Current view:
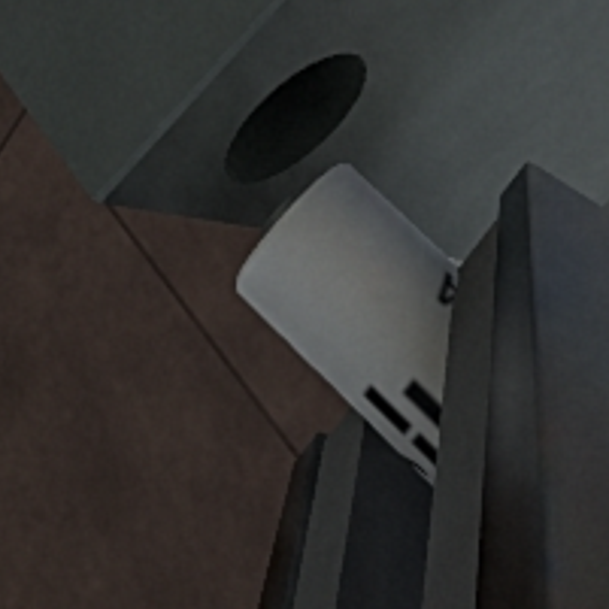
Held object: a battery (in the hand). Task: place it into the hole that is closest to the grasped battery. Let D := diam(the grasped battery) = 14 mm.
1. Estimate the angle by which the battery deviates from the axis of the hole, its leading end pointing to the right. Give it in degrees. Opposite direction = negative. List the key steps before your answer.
Leading end at (279, 212)
10 mm back along its center line: (364, 295)
If it were straight, that would be at (350, 301)
The difference has a component of 14.9 px to the right
At about 12.26 px/mm, that's 14.9 / 12.26 = 1.2 mm
Its tail end leans asin(1.2 / 10) = 7° that way, so its leading end points to the left
Final answer: -7
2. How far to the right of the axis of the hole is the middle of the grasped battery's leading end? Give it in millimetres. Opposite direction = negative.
-6.1
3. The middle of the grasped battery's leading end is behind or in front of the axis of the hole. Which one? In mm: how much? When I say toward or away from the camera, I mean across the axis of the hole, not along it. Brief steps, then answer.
Leading end at (279, 212), hole at (297, 119)
Gap along the axis ≈ 3.6 mm
Pushed straight in, it lands at (254, 182)
Its miss has a component of 20.1 px away from the viewer
Scale that way ≈ 4.65 px/mm
Offset = 20.1 / 4.65 = 4.3 mm
Final answer: Behind, 4.3 mm
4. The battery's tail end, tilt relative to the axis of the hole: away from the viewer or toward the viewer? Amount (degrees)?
Away, 14°
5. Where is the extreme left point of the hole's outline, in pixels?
(228, 178)
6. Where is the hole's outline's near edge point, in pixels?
(274, 89)
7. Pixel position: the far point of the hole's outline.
(317, 146)
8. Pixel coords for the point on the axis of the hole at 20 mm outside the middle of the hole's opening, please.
(445, 297)
